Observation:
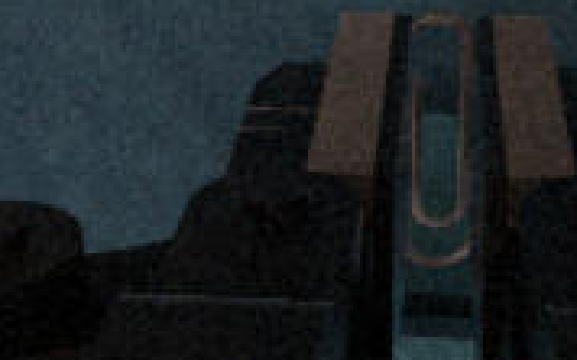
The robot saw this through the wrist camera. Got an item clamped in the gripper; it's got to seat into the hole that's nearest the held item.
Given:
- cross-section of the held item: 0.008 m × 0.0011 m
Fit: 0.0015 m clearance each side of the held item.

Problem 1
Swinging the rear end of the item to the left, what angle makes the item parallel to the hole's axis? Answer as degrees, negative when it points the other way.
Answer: 5

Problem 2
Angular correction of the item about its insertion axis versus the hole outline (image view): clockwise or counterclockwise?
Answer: clockwise

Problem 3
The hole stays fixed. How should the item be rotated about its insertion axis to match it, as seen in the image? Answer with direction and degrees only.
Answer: clockwise 23 degrees

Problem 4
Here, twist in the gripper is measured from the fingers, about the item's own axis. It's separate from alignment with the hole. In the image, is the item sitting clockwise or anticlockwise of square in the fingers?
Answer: anticlockwise

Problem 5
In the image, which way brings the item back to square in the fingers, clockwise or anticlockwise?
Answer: clockwise

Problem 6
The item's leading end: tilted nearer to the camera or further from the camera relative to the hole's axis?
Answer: Further

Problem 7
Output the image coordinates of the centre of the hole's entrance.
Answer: [440, 305]

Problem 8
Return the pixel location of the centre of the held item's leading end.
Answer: [438, 266]

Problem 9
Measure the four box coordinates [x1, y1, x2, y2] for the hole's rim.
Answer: [386, 291, 494, 319]

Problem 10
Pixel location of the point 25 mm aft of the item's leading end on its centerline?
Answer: [441, 42]

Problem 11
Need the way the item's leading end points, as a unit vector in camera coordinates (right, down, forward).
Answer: [0.00, 0.93, 0.36]

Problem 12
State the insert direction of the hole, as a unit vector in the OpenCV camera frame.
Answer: [0.08, 0.94, 0.34]

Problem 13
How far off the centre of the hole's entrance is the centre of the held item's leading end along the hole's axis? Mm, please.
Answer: 4.5 mm

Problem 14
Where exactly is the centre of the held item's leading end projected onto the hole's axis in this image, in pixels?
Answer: [436, 266]

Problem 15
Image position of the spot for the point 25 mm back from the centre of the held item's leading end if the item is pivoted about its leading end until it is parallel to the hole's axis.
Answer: [418, 40]

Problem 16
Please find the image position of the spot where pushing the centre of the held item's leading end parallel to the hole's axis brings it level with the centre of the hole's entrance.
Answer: [442, 305]

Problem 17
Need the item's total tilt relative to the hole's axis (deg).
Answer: 5°
